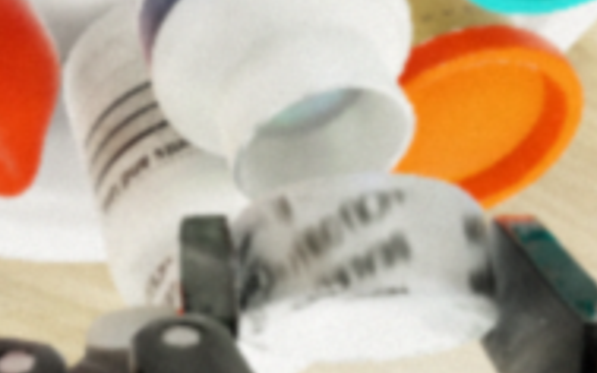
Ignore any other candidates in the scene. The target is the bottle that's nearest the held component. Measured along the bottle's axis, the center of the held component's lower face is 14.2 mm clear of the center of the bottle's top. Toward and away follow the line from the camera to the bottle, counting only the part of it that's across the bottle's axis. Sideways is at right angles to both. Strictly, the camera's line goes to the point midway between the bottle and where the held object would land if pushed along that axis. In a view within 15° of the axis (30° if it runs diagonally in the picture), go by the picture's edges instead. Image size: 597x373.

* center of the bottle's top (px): (324, 150)
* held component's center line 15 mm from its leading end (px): (362, 313)
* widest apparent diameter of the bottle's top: 193 px
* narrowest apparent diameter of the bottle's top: 115 px
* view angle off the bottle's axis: 53 degrees
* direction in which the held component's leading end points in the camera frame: [0.00, -0.91, 0.42]
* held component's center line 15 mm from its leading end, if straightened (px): (389, 299)
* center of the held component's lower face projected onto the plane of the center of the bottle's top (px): (324, 151)
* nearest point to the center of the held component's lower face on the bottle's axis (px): (353, 218)
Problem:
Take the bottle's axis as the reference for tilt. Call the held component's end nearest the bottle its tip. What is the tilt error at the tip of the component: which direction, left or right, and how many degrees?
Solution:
Right, 17°
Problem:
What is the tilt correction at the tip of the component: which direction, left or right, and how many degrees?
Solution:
Left, 17°
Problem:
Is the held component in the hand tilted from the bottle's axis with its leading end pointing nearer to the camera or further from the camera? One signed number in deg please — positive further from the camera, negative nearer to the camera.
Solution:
-11
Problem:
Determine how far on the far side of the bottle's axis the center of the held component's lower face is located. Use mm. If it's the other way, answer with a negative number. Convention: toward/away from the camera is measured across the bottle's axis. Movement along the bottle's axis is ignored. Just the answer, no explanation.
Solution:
0
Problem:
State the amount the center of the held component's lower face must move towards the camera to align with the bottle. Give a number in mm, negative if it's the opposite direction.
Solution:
0
